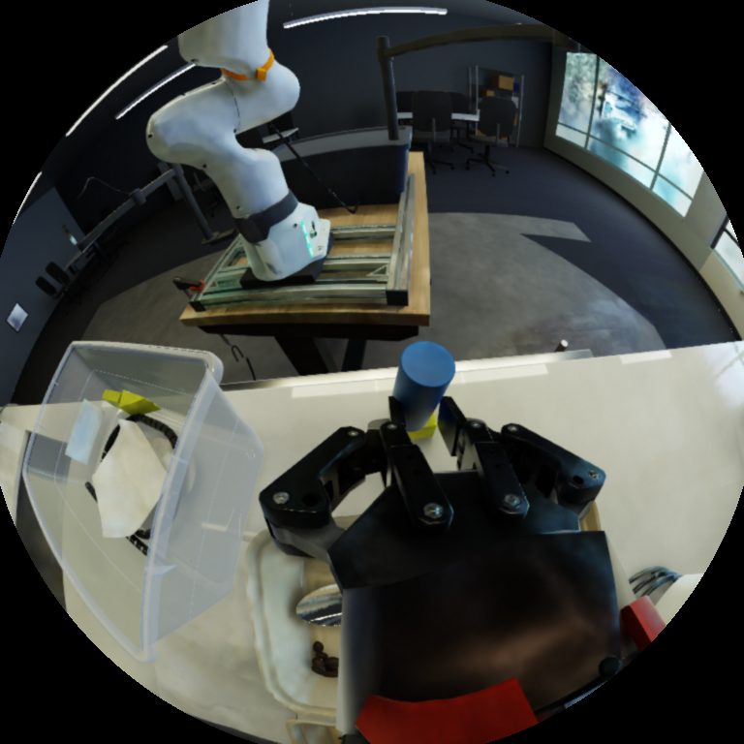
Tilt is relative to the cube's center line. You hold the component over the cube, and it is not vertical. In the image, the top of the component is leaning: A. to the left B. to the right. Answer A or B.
B
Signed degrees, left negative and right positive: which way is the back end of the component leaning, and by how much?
+10°
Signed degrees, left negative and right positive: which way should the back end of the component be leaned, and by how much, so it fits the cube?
-10°
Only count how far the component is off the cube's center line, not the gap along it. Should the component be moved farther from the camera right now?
Yes
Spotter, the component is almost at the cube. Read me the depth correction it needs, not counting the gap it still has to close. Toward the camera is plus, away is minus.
-3.8 mm
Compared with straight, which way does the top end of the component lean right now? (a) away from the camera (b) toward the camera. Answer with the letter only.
a
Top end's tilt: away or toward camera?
away
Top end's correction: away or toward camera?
toward
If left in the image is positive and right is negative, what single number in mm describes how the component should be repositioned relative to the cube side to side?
-4.2 mm
